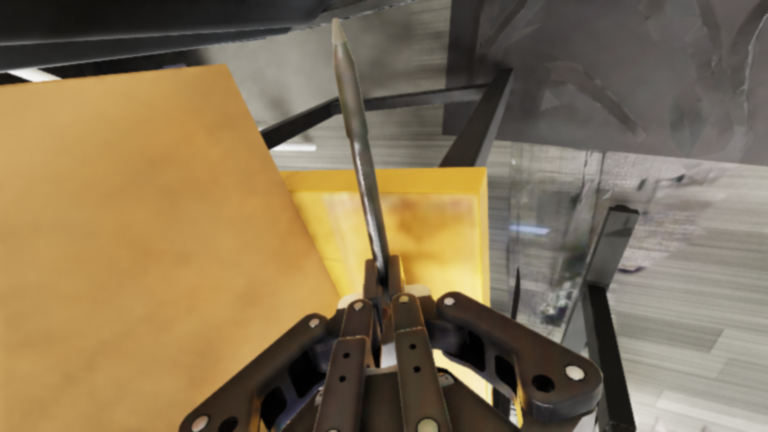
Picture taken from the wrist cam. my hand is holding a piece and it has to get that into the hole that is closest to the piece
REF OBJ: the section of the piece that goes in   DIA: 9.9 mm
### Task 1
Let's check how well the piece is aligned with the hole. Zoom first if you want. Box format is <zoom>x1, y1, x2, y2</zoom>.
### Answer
<zoom>350, 220, 460, 330</zoom>
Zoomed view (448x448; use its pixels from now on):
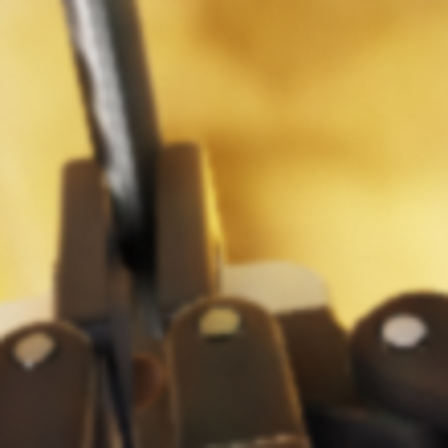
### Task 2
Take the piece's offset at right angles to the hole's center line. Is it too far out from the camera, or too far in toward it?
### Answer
Too far in toward the camera, 4.9 mm.
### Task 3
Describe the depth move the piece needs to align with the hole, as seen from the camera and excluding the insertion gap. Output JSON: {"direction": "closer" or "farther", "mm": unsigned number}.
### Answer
{"direction": "farther", "mm": 4.9}
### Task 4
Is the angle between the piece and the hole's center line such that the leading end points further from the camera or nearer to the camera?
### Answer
Nearer
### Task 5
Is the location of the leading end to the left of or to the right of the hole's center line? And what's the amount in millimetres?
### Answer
Right, 8.3 mm
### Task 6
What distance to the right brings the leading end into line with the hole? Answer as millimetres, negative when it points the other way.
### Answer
-8.3
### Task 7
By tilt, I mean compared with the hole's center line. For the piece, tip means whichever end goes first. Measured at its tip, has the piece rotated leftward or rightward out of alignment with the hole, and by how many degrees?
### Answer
Leftward, 9°
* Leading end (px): (163, 325)
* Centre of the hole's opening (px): (126, 385)
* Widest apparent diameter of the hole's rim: 76 px
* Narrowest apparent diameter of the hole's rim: 50 px
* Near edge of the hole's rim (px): (135, 409)
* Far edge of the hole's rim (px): (117, 362)
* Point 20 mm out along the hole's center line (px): (82, 283)
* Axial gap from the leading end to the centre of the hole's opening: 11.3 mm
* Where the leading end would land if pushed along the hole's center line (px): (186, 383)
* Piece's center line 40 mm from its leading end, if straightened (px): (70, 94)
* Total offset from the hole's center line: 9.6 mm
